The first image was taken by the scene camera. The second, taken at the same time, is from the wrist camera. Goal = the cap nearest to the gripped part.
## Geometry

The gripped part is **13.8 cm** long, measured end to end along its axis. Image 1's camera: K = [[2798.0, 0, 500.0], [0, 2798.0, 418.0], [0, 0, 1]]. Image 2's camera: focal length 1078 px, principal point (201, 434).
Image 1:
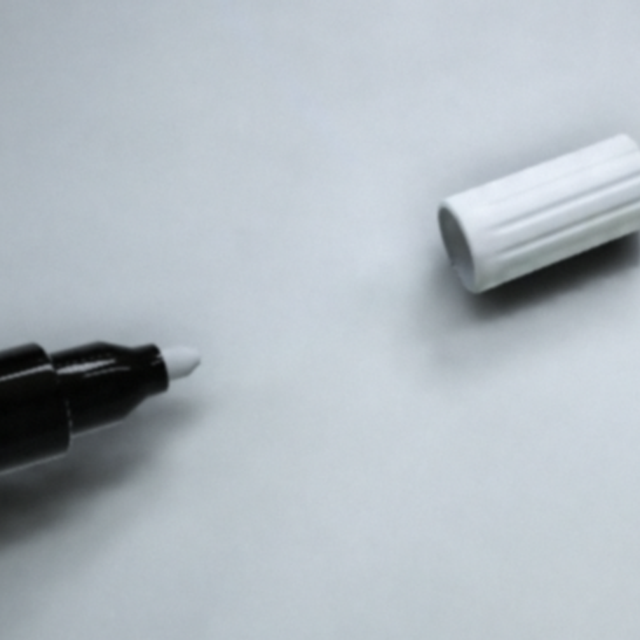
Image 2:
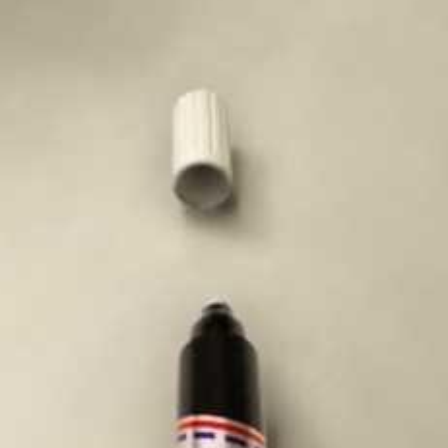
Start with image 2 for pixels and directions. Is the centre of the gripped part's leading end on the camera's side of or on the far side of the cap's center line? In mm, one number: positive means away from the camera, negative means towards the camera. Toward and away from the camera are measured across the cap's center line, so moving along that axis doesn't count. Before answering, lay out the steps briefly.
Image 2: leading end at (216, 300), cap at (202, 185)
Image 1: leading end at (200, 356), cap at (457, 247)
Let g be the gap along the axis, d the offset away from image 2's camera, and s the offset to the right in image 2
s ≈ 2.4 mm
In image 2 it looks 22.4 mm out along the axis: 0.62 g + 0.78 d - 0.01 s = 22.4
In image 1 it looks 36.3 mm out along the axis: 0.97 g + 0.23 d - 0.11 s = 36.3
Solving: g = 38.0 mm, d = -1.5 mm
So: -1.5
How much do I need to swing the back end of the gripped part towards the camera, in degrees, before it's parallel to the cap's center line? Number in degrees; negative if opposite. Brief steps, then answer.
Leading end at (216, 300)
30 mm back along its center line: (219, 393)
If it were straight, that would be at (220, 416)
The difference has a component of 20.8 px towards the camera
At about 3.56 px/mm, that's 20.8 / 3.56 = 5.8 mm
Its back end leans asin(5.8 / 30) = 11° that way, so its leading end points away from the camera
So: -11
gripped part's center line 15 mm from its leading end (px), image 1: (93, 386)
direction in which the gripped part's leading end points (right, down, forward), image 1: [0.87, -0.27, 0.41]
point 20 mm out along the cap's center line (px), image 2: (203, 246)
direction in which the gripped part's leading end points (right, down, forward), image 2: [-0.01, -0.65, 0.76]
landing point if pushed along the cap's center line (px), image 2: (212, 178)
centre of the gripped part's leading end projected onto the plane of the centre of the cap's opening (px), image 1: (465, 254)
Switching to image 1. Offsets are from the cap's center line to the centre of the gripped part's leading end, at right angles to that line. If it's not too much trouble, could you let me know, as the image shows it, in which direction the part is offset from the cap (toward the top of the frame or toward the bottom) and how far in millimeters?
Toward the bottom of the frame, 1.3 mm
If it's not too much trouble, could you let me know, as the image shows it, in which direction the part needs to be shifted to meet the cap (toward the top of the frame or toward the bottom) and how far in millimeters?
Toward the top of the frame, 1.3 mm
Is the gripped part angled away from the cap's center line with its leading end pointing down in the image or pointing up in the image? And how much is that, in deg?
5 deg down
